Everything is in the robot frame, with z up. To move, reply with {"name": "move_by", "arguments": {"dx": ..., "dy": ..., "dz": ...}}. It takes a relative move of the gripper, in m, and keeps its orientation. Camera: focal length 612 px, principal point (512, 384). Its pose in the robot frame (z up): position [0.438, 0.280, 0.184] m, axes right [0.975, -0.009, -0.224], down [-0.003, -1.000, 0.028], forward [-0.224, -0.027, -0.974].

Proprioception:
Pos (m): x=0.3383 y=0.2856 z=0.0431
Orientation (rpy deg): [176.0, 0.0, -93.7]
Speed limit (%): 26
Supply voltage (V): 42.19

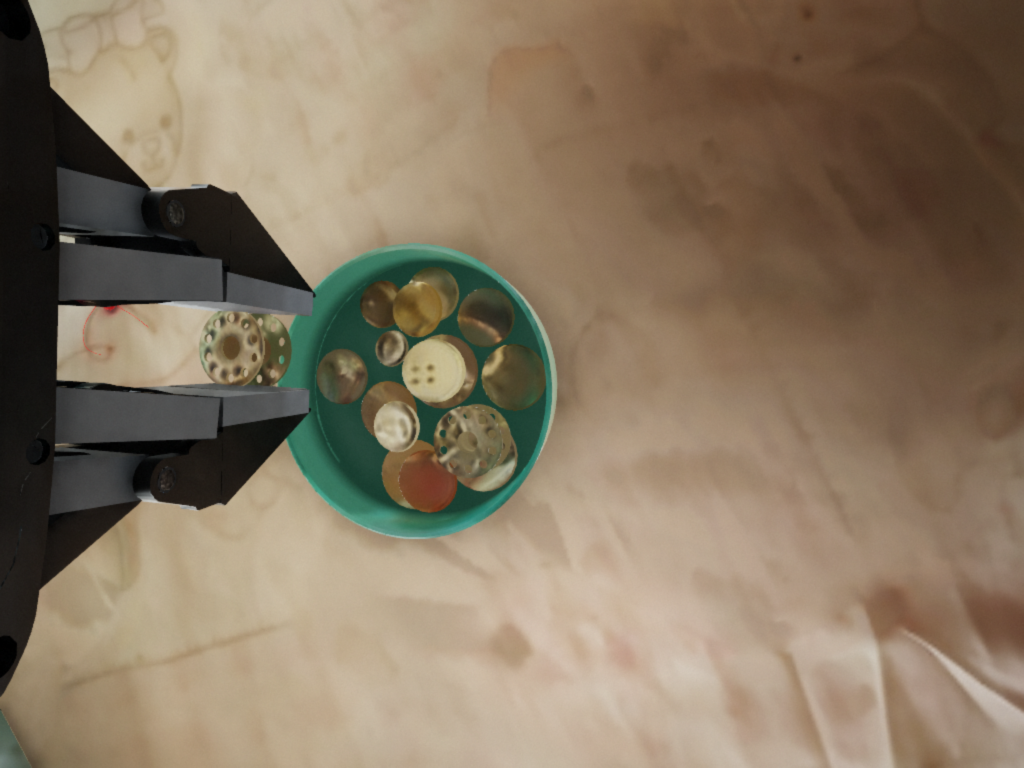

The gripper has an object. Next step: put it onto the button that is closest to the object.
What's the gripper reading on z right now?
0.0431 m

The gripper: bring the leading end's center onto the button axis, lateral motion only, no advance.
{"name": "move_by", "arguments": {"dx": 0.0074, "dy": -0.0077, "dz": 0.0000}}
